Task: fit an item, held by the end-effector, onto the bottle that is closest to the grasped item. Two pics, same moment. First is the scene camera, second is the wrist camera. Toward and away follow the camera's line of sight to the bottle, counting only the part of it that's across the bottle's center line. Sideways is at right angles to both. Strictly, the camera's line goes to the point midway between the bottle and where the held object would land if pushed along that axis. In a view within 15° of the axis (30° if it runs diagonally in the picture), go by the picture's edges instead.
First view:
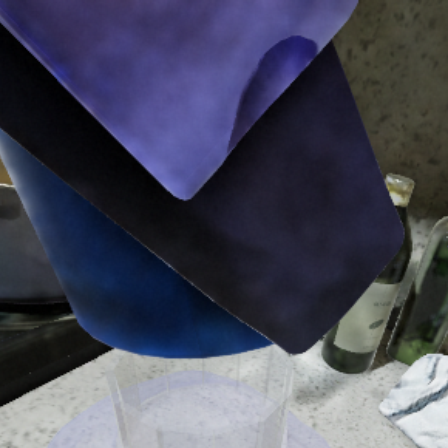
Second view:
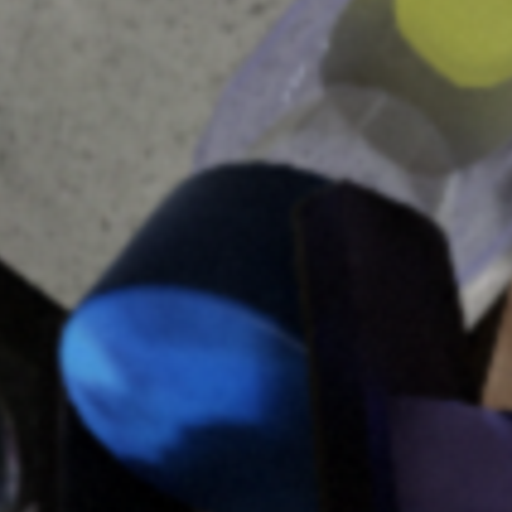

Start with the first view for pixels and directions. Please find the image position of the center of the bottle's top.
(208, 367)
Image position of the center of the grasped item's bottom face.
(218, 290)
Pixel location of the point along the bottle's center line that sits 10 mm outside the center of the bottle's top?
(208, 326)
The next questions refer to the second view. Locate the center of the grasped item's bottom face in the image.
(289, 285)
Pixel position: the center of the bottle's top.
(320, 237)
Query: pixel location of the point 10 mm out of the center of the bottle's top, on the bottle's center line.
(300, 266)
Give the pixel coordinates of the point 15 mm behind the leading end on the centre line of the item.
(249, 359)
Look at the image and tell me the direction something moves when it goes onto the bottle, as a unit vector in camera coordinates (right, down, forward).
[0.34, -0.32, 0.88]
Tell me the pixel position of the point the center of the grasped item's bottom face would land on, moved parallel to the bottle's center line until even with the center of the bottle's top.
(329, 227)
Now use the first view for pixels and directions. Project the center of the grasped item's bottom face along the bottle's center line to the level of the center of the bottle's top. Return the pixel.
(216, 372)
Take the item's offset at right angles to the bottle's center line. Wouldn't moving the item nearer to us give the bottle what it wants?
No
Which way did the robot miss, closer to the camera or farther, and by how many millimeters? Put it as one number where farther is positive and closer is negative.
-1.8 mm
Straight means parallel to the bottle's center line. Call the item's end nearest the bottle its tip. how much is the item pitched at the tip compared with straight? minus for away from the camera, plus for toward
+3°
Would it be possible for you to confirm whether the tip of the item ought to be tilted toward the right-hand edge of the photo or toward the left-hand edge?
It ought to be tilted toward the left-hand edge.
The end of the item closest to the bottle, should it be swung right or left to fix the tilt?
It should be swung left.
